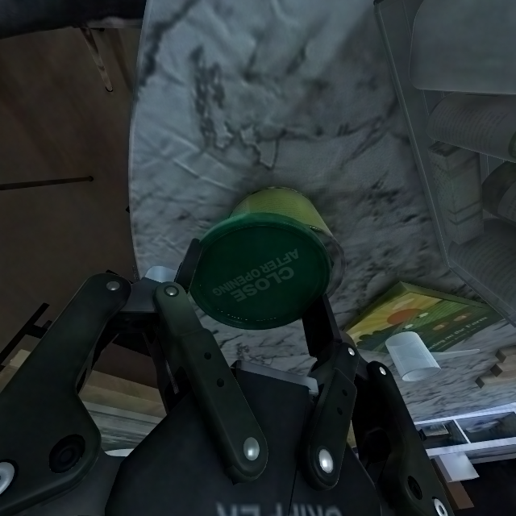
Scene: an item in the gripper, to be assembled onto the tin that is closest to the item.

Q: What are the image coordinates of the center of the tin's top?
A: (285,279)
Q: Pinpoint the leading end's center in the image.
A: (258,276)
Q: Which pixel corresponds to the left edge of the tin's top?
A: (224,291)
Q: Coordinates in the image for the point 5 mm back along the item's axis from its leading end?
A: (259,282)
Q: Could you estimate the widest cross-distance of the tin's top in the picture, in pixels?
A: 126
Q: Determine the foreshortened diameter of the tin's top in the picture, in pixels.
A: 91
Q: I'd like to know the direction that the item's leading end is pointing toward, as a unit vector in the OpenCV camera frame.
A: [-0.04, -0.57, 0.82]
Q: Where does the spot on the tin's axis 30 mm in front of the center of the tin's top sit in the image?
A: (294,314)
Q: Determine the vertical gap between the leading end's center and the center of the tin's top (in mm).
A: 6
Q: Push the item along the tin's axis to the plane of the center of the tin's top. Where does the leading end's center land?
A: (258,270)
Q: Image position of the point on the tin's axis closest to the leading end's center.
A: (287,286)
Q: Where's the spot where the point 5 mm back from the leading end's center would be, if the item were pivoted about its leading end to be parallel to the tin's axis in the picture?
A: (259,282)
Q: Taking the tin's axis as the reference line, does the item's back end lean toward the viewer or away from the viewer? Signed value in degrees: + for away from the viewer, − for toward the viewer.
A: -3.9
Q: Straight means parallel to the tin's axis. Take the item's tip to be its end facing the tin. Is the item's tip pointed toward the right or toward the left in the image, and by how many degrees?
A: Toward the right, 2.2°
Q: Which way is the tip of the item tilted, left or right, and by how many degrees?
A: Right, 2.2 degrees
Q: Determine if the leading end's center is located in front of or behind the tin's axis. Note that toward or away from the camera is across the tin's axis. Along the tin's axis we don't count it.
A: In front
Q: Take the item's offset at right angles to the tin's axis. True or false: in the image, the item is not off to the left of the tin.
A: False
